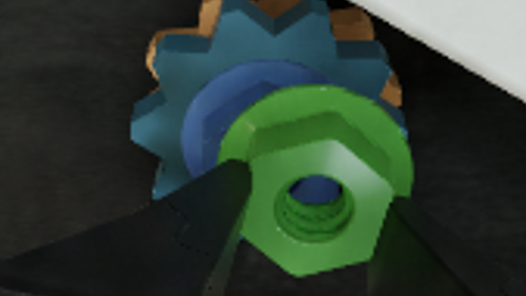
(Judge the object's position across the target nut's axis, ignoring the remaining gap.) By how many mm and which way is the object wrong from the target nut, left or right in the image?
7.9 mm right
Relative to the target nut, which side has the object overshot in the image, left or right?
Right
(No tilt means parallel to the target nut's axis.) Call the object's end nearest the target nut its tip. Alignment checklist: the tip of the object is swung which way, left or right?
right
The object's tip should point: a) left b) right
a
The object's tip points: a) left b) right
b
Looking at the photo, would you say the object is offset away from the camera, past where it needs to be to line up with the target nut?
No
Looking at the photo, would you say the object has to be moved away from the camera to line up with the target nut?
Yes
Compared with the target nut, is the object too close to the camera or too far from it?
Too close
